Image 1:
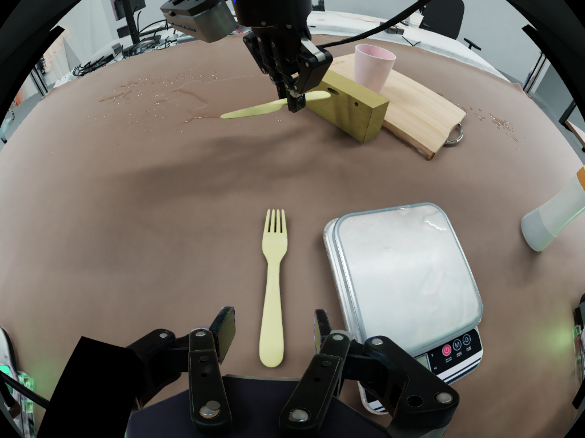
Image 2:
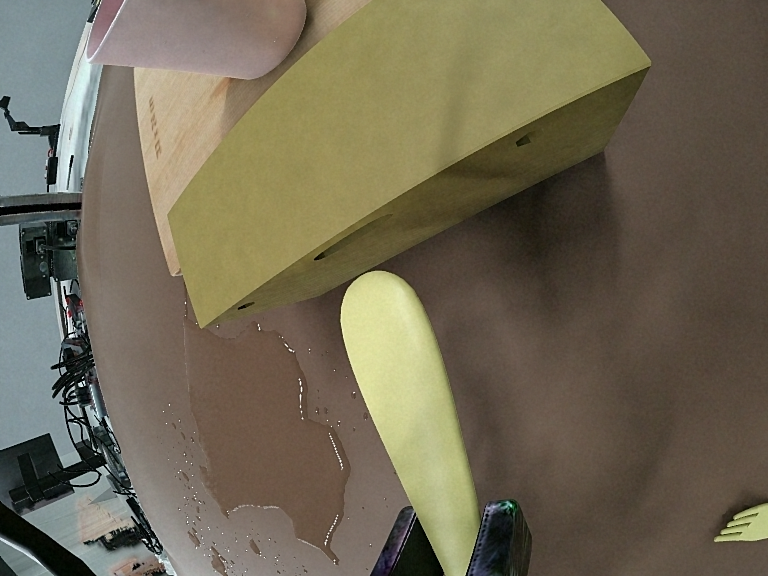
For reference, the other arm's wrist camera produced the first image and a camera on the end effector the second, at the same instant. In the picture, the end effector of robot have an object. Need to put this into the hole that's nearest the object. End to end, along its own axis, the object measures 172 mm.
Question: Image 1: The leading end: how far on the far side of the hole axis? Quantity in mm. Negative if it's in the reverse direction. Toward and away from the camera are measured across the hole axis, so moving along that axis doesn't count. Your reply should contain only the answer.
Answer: 2.7
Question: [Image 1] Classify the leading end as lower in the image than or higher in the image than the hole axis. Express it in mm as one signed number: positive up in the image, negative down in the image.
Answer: -0.6
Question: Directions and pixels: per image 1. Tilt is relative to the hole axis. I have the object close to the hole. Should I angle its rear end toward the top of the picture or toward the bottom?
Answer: Bottom
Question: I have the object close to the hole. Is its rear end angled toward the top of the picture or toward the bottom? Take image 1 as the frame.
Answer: Top
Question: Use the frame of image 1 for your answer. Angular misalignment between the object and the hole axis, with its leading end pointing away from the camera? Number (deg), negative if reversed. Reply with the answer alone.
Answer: 5.7
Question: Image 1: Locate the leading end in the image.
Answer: (328, 93)
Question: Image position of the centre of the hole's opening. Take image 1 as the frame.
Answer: (333, 91)
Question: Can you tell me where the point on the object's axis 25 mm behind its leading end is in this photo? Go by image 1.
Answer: (316, 95)
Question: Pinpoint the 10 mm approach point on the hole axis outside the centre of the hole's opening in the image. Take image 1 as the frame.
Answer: (328, 93)
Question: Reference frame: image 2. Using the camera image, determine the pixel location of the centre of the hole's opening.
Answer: (350, 238)
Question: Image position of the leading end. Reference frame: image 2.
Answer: (364, 274)
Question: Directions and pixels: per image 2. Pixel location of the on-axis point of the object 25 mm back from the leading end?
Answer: (398, 377)
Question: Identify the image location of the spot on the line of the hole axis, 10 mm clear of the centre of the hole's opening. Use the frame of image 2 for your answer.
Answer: (367, 278)
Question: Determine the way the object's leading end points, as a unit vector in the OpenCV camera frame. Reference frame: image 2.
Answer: [-0.31, -0.93, 0.20]
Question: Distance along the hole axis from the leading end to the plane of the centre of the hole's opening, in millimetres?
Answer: 8.6 mm
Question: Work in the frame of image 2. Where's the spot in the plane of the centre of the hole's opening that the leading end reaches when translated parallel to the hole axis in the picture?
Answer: (350, 241)
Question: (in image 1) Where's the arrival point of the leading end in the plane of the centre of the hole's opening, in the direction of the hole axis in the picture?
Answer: (332, 92)
